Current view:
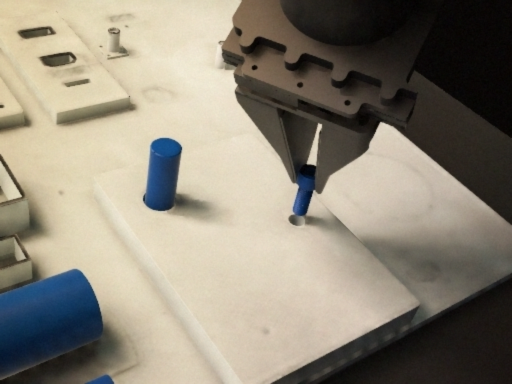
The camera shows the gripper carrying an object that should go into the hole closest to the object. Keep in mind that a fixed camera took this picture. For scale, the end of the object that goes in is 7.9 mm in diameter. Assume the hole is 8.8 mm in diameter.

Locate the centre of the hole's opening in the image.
(296, 220)
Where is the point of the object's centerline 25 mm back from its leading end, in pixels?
(309, 175)
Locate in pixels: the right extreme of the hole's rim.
(304, 222)
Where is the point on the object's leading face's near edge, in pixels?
(298, 215)
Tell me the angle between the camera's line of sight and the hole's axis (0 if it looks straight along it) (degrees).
48 degrees
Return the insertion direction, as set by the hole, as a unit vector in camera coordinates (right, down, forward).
[-0.18, 0.74, 0.65]
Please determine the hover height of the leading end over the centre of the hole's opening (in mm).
5.0 mm
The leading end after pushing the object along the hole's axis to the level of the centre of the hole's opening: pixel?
(297, 217)
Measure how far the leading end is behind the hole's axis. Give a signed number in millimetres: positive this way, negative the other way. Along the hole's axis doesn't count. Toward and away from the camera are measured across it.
+2.1
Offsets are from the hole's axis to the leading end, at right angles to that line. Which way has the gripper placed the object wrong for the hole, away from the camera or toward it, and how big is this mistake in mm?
Away from the camera, 2.1 mm.
